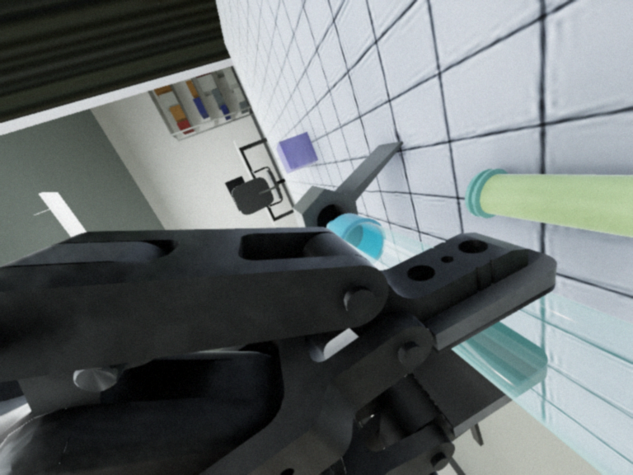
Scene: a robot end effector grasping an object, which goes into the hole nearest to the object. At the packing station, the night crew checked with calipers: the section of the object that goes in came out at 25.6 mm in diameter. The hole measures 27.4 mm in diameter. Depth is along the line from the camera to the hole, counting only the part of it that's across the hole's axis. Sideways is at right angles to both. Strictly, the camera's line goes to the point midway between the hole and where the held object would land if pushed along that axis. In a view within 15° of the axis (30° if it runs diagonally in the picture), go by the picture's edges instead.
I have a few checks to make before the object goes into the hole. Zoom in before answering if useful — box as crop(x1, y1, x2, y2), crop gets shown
crop(320, 170, 420, 270)
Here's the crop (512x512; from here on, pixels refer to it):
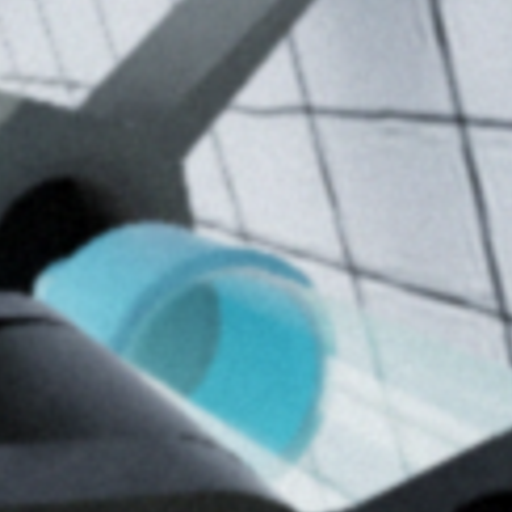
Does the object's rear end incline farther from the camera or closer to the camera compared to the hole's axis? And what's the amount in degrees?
1° farther
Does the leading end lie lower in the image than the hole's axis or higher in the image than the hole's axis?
lower
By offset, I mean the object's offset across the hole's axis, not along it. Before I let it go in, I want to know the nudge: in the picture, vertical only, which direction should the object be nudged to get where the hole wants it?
Up
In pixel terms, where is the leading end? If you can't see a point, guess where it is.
(65, 293)
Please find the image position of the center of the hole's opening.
(66, 261)
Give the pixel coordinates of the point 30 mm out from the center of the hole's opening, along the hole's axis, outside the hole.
(149, 309)
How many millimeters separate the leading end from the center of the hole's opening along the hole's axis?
4.1 mm
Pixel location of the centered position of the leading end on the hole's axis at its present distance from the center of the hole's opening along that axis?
(76, 267)
